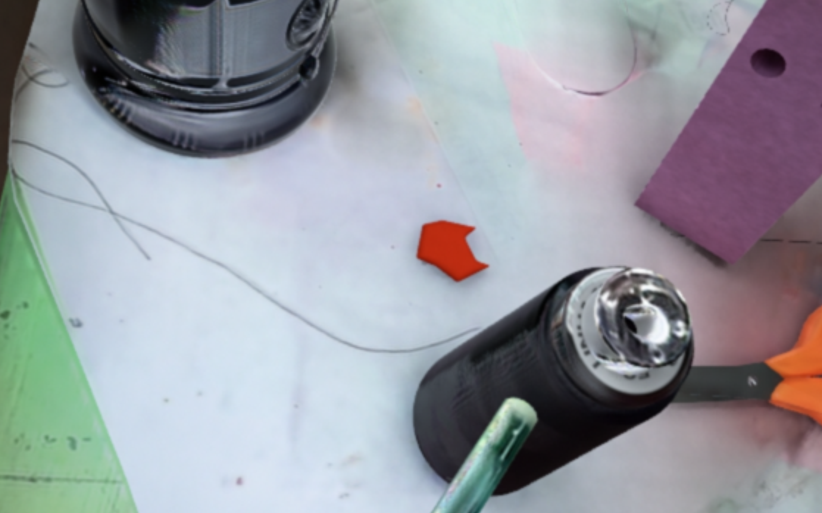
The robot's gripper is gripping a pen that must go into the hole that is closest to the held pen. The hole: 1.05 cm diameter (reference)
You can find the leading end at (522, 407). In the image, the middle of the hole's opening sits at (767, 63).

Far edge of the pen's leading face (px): (519, 413)
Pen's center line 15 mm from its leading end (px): (489, 460)
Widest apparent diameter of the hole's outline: 37 px
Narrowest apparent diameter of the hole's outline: 28 px
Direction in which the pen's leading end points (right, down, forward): [0.55, -0.71, 0.45]
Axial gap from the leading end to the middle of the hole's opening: 136.9 mm
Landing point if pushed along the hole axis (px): (752, 50)

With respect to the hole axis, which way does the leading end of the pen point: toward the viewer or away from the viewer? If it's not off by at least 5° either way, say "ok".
ok

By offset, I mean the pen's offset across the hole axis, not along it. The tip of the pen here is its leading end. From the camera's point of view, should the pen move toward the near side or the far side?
Toward the far side.

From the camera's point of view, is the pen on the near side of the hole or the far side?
The near side.
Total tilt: 1.4°
